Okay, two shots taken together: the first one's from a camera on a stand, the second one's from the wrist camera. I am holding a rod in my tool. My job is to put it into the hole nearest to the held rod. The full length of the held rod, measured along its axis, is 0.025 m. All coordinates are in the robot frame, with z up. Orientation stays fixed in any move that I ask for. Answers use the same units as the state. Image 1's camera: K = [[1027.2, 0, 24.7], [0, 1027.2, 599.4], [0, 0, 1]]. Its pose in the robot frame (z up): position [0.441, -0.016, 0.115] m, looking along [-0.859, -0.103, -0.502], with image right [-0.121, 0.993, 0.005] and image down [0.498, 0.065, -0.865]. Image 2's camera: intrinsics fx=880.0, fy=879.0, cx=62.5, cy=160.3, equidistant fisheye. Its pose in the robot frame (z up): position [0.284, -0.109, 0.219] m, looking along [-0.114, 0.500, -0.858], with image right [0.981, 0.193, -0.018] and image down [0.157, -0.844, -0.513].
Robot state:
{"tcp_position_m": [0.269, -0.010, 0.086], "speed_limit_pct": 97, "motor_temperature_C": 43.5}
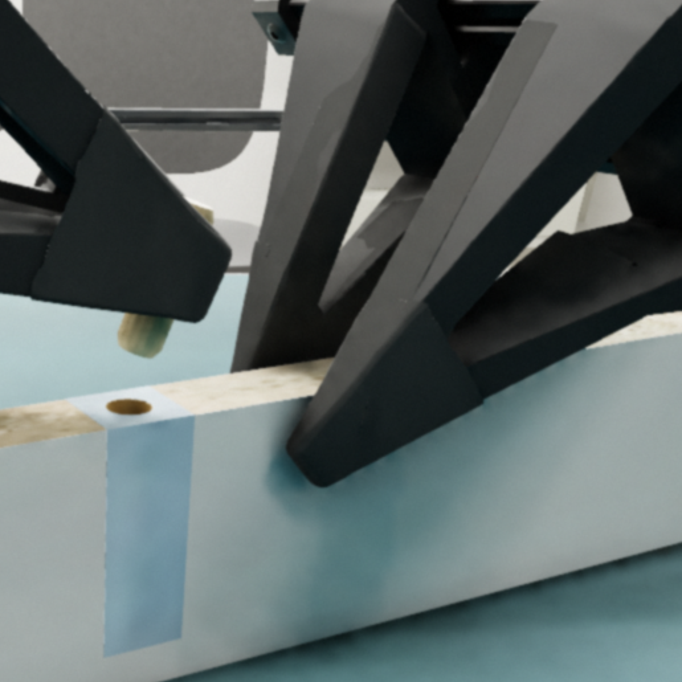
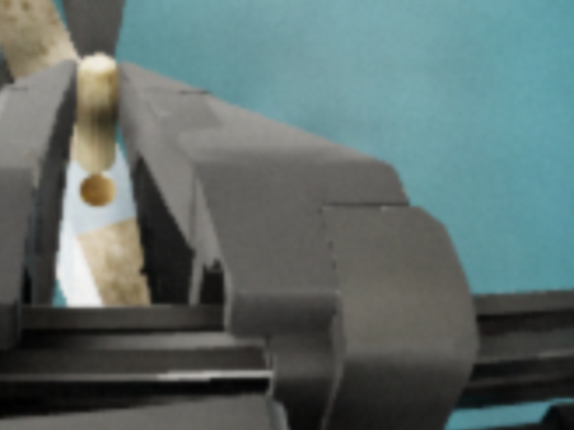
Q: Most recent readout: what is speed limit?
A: 97%

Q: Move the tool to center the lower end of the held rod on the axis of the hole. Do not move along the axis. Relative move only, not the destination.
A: [0.001, -0.001, 0.000]

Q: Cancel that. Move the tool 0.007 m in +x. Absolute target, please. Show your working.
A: Now at [0.269, -0.010, 0.086]
Move by [0.007, 0.000, 0.000]
x: 0.269 + 0.007 = 0.276
y: -0.010 + 0.000 = -0.010
z: 0.086 + 0.000 = 0.086
=> [0.276, -0.010, 0.086]
